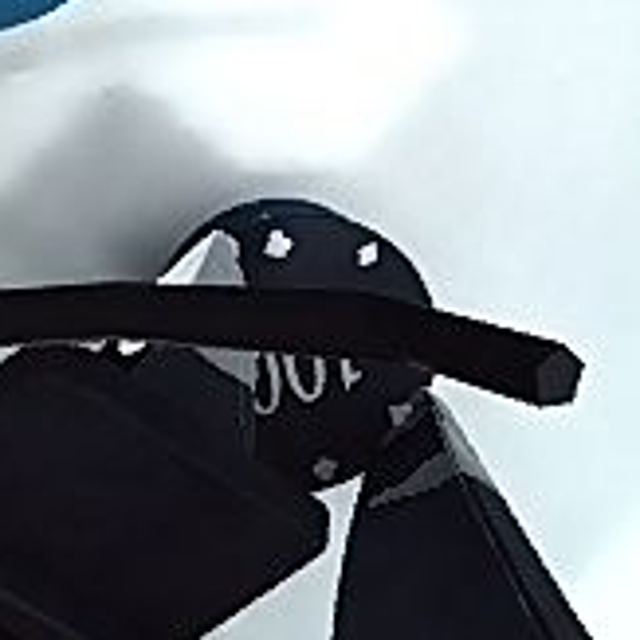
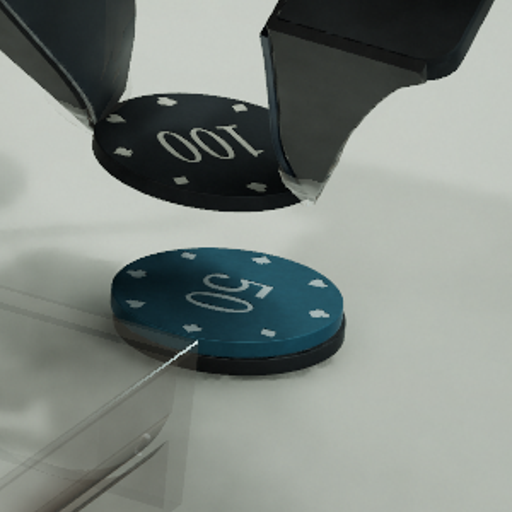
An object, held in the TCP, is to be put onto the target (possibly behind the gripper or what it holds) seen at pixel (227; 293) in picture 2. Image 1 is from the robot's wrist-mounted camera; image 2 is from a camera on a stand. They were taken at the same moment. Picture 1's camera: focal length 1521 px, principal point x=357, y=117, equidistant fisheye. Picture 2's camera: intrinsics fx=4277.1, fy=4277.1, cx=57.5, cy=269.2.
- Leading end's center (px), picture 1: x=295, y=353
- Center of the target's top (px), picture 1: x=282, y=331
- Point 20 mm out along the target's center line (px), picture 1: x=320, y=364
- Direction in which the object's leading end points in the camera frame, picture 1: [-0.34, -0.16, 0.93]
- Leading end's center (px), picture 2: x=208, y=159
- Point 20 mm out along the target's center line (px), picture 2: x=236, y=181
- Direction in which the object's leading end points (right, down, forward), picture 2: [-0.12, 0.88, 0.45]
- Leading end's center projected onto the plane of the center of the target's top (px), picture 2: x=198, y=288
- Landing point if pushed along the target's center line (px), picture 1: x=253, y=316

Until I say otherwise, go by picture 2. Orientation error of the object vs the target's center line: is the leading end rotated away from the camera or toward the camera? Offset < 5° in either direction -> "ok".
ok

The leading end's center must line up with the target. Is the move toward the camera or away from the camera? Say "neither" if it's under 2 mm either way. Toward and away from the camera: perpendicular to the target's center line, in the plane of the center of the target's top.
neither

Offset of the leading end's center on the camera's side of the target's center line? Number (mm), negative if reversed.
-1.2

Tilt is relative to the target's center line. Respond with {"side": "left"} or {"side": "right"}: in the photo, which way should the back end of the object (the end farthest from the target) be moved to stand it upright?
{"side": "left"}

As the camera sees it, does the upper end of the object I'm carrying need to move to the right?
No

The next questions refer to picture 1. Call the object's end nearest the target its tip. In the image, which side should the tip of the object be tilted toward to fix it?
Right

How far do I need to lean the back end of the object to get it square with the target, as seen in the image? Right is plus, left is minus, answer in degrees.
-3°

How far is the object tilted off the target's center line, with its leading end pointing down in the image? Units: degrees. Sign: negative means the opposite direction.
-4

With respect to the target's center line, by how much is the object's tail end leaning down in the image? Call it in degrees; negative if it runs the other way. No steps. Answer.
+4
